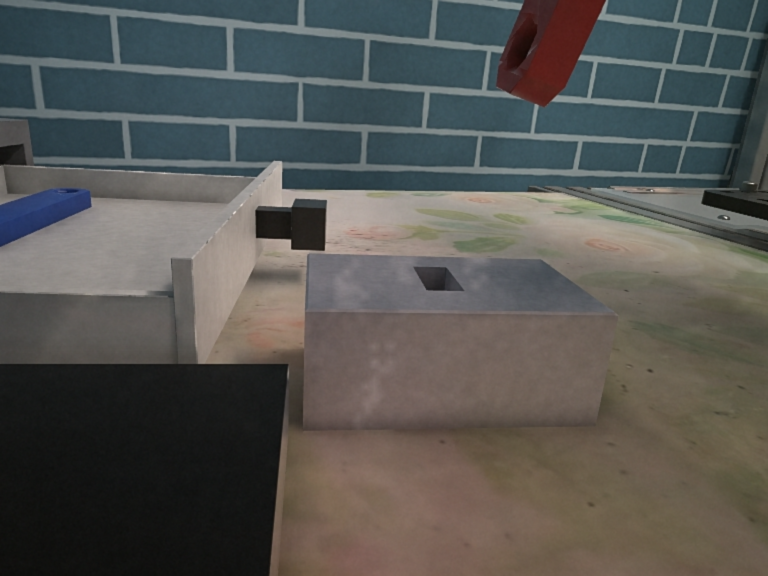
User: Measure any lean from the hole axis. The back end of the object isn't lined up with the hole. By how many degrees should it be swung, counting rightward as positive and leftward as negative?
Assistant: -17°
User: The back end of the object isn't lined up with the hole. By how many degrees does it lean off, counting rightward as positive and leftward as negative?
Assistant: +17°
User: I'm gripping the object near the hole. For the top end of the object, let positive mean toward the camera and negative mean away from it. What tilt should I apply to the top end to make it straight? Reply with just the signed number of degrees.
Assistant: -4
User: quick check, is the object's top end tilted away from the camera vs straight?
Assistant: no
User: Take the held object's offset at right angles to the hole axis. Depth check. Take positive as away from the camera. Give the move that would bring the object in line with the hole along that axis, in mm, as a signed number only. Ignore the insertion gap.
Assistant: +9.8
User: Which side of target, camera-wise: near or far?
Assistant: Near.
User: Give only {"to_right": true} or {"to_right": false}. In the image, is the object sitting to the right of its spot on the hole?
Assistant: {"to_right": true}
